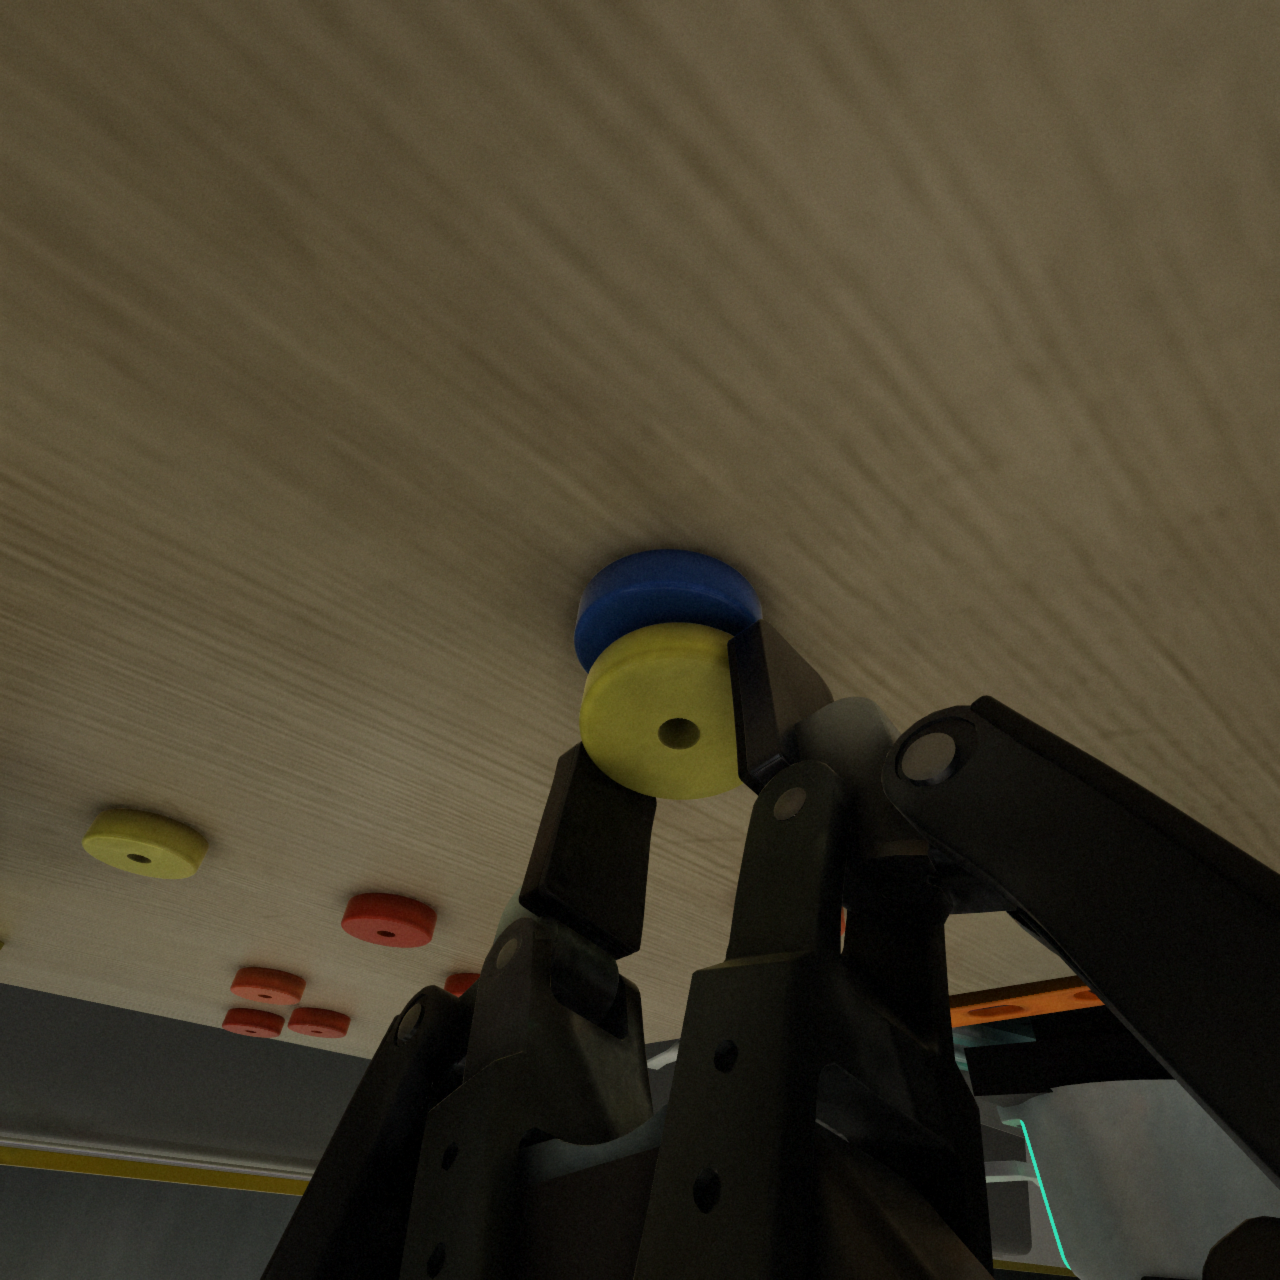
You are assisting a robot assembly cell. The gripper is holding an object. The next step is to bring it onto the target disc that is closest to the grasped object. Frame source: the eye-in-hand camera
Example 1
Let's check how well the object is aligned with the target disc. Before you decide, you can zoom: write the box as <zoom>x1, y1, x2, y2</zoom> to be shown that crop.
<zoom>470, 500, 800, 830</zoom>
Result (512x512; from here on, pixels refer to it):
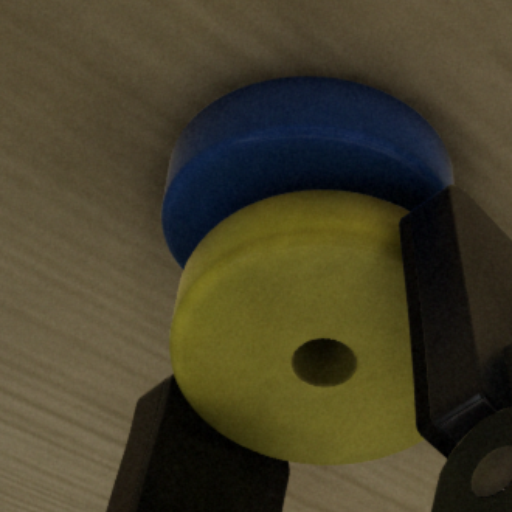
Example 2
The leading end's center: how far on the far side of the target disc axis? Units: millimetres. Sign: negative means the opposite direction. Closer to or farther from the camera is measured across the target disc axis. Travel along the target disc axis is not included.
5
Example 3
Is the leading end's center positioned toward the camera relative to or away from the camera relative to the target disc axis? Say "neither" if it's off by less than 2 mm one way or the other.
Away
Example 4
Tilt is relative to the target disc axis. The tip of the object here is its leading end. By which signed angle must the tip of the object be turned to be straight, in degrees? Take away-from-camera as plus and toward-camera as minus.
-13°
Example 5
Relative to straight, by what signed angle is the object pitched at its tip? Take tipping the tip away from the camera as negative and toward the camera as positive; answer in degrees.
-13°
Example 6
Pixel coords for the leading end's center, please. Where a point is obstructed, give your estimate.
x=324, y=307
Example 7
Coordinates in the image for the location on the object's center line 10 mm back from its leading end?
x=322, y=361
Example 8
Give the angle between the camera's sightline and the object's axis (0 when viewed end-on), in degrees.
40
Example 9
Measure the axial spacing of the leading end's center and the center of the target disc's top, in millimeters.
7
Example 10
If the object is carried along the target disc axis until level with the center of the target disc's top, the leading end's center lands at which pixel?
x=325, y=265
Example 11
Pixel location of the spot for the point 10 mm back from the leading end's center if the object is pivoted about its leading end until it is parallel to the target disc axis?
x=321, y=374
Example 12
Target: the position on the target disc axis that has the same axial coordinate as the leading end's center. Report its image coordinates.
x=304, y=280
